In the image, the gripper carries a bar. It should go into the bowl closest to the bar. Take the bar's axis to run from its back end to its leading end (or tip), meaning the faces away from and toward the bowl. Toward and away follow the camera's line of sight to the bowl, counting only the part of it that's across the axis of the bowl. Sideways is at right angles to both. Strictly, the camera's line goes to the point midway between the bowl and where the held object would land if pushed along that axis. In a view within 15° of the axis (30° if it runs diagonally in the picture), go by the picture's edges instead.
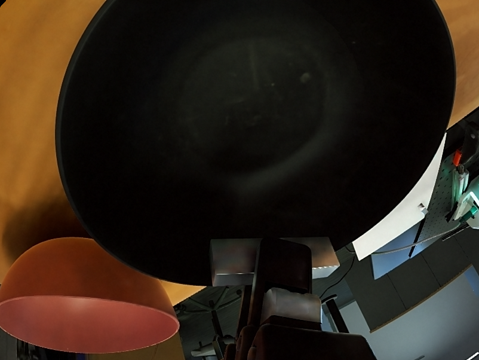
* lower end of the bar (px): x=271, y=244
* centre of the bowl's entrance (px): x=310, y=180
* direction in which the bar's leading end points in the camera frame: [-0.19, -0.82, 0.54]
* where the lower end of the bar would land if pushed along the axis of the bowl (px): x=268, y=238
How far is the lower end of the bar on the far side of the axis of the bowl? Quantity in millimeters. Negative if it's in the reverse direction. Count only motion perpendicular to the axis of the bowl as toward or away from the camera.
23.9
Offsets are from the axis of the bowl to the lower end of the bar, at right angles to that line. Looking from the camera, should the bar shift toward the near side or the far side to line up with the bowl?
Near side
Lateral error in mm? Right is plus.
-27.2 mm
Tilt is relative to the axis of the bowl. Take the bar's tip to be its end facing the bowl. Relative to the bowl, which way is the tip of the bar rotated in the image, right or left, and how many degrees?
Right, 8 degrees
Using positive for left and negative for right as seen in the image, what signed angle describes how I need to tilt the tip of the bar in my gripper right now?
8°
